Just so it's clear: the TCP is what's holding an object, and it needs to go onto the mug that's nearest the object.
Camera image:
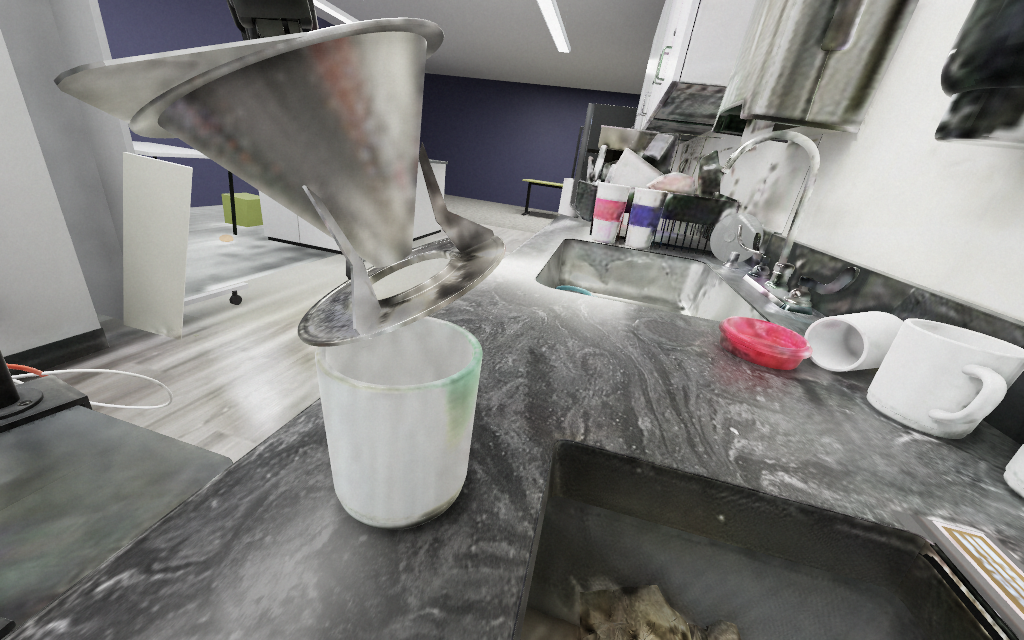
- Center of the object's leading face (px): (405, 281)
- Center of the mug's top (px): (404, 344)
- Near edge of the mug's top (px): (403, 390)
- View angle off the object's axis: 74°
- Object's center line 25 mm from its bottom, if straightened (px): (406, 227)
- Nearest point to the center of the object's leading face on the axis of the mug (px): (405, 280)
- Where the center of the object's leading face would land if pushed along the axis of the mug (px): (404, 346)
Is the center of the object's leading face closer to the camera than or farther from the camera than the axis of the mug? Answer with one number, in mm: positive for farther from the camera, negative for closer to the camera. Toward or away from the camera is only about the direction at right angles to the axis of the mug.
-1.4
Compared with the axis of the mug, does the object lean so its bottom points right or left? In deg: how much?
26° right
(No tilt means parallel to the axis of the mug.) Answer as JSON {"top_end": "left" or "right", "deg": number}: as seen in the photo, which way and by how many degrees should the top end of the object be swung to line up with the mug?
{"top_end": "right", "deg": 26}
